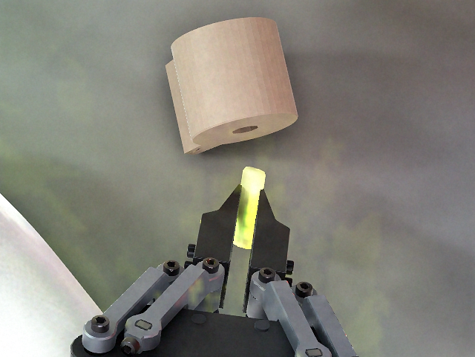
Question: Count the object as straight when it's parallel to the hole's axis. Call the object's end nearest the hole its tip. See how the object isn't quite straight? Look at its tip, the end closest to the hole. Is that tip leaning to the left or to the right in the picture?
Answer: Right
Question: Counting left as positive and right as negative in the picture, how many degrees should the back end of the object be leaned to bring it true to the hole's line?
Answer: -21°
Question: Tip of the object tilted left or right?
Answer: Right
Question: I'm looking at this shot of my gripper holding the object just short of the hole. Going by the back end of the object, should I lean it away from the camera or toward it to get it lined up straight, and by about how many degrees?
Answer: Toward the camera, 14°
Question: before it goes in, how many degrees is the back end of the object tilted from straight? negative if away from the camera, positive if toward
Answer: -14°
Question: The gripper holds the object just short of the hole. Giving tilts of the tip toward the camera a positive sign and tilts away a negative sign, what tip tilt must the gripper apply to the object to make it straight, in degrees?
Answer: -14°
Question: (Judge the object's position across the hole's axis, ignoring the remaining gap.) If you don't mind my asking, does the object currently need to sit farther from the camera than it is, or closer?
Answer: farther
